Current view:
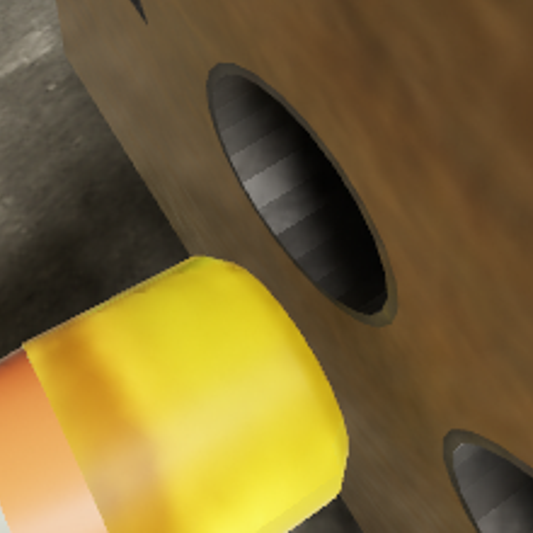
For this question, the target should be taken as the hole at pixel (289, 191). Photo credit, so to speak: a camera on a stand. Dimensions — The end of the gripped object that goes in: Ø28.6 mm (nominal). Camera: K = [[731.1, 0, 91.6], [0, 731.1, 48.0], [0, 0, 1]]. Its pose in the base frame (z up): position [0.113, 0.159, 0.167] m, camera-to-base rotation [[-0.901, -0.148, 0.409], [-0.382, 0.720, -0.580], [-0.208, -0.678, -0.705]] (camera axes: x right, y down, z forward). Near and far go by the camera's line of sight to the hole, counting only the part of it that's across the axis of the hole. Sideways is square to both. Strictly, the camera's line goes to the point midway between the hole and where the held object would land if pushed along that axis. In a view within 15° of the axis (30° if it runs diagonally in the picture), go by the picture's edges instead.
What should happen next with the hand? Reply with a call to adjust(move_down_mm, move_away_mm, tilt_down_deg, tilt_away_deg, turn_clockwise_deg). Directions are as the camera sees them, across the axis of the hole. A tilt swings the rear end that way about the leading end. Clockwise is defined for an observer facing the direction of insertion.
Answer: adjust(-13.9, -11.6, 2, 5, 0)

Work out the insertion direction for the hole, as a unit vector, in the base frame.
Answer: [-0.64, -0.77, 0.00]

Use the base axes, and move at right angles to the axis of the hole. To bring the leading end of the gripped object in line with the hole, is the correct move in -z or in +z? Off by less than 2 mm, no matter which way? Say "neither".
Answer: +z

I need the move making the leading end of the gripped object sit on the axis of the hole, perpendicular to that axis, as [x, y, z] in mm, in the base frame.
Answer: [6.6, -5.5, 16.0]
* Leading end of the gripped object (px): [276, 357]
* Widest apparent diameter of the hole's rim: 285 px
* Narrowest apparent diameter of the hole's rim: 87 px
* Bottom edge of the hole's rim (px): [375, 314]
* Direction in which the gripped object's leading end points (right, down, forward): [0.89, -0.39, 0.26]
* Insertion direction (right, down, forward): [0.87, -0.46, 0.19]
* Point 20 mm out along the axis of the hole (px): [134, 286]
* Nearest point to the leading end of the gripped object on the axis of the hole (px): [222, 232]
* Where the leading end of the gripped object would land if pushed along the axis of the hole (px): [338, 316]
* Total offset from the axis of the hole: 18.1 mm
